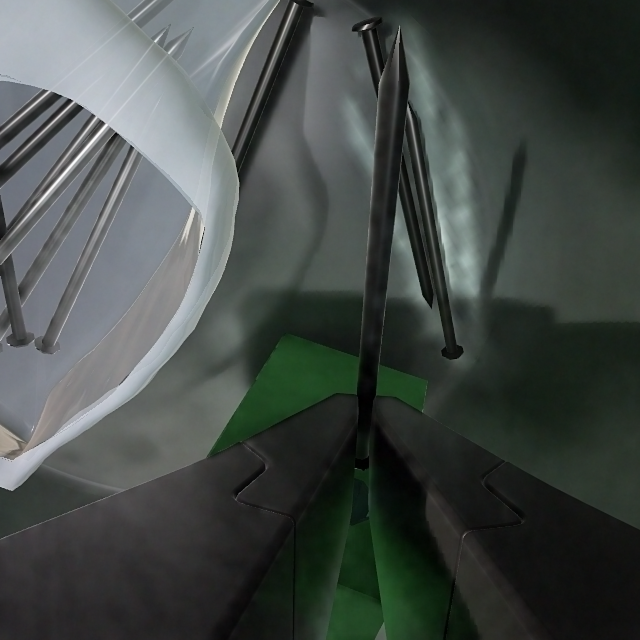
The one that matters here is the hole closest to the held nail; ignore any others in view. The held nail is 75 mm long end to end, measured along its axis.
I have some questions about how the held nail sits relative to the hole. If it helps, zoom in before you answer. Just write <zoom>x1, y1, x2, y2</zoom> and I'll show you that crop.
<zoom>240, 320, 470, 550</zoom>
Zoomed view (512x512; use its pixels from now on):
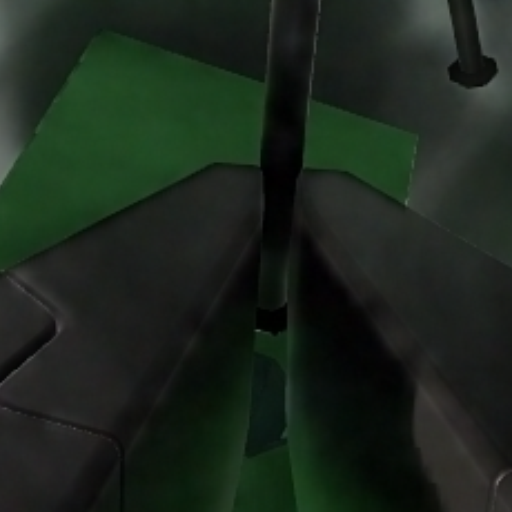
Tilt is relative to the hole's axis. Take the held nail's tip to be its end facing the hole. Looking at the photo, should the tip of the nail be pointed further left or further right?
It should be pointed further left.
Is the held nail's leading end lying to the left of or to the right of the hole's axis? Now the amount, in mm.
0.2 mm left
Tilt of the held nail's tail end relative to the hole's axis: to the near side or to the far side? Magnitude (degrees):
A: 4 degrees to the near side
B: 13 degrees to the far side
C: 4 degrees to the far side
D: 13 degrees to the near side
D
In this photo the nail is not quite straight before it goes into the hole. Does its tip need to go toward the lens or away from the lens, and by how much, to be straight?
Toward the lens, 13°
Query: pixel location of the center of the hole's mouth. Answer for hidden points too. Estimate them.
(237, 396)
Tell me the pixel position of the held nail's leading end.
(268, 305)
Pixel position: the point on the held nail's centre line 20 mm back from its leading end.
(282, 155)
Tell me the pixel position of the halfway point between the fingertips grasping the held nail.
(284, 208)
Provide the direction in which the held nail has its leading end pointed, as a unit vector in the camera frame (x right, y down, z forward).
[0.00, 0.73, 0.68]
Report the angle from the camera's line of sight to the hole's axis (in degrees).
41
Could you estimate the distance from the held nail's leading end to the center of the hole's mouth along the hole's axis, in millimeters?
12.2
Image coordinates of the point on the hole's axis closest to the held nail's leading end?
(271, 306)
